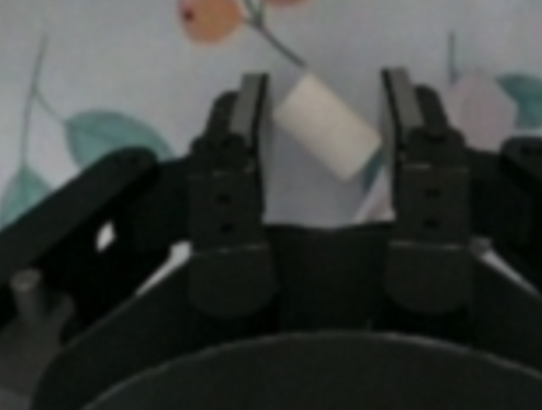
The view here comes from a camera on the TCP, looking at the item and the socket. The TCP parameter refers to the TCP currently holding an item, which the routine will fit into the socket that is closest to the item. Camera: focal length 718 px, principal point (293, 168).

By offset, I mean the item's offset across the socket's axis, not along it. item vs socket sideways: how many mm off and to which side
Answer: 4.0 mm, right

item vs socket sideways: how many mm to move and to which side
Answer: 4.0 mm, left

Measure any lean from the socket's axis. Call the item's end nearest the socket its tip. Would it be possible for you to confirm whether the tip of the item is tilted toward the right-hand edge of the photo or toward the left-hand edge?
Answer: It is tilted toward the right-hand edge.

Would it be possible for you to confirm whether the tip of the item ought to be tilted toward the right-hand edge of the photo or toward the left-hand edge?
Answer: It ought to be tilted toward the left-hand edge.

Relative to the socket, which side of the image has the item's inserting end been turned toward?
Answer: Right
